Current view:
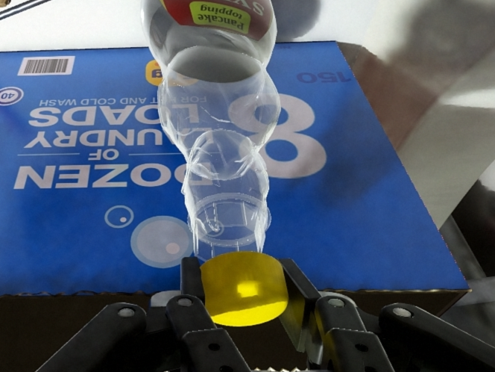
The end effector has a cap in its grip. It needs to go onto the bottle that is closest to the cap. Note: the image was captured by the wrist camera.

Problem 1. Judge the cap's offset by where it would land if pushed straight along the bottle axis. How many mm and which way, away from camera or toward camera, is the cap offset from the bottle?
6 mm away from the camera.
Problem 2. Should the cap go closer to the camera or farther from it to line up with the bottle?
Closer
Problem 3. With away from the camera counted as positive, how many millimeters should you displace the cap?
-6 mm
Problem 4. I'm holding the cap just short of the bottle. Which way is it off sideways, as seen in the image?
Right.
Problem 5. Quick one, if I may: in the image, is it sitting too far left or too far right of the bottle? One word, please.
right
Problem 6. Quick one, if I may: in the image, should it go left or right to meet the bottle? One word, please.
left
